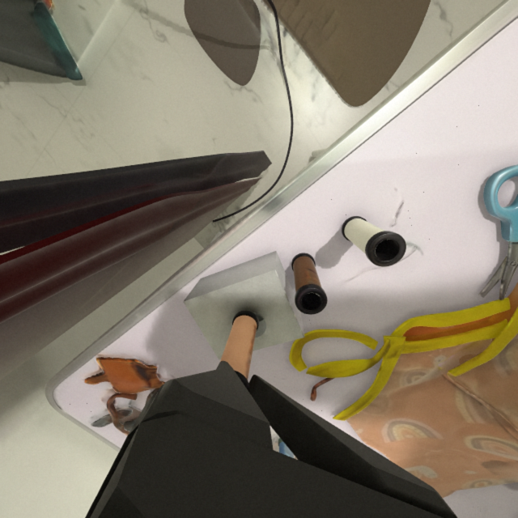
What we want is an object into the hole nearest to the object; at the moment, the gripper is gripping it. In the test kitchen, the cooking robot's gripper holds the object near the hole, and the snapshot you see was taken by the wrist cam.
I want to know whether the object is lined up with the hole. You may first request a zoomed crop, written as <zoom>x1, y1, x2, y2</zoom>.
<zoom>190, 280, 300, 390</zoom>
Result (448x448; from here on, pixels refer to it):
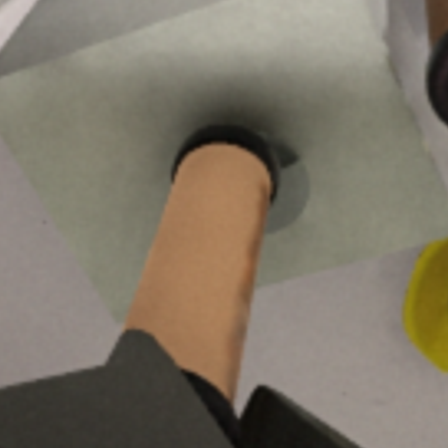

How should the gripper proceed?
Move the object 3.7 mm right and 3.3 mm to the far side. Then push it straight in.

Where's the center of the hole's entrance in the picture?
[245, 184]

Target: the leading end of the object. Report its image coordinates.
[227, 166]

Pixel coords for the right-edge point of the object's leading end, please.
[279, 177]

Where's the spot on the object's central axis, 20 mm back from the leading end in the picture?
[210, 247]

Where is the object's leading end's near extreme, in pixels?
[236, 122]

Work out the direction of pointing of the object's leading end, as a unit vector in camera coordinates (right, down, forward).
[0.08, -0.36, 0.93]

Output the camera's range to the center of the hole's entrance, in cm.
16.2 cm

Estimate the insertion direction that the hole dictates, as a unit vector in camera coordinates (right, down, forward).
[0.09, -0.37, 0.93]

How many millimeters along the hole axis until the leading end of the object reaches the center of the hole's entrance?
0.4 mm

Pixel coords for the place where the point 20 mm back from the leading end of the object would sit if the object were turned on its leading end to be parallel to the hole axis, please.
[209, 248]

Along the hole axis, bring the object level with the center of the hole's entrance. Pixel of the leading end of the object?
[228, 165]

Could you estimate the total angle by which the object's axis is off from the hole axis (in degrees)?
1°

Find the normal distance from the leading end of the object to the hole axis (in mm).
4.9 mm
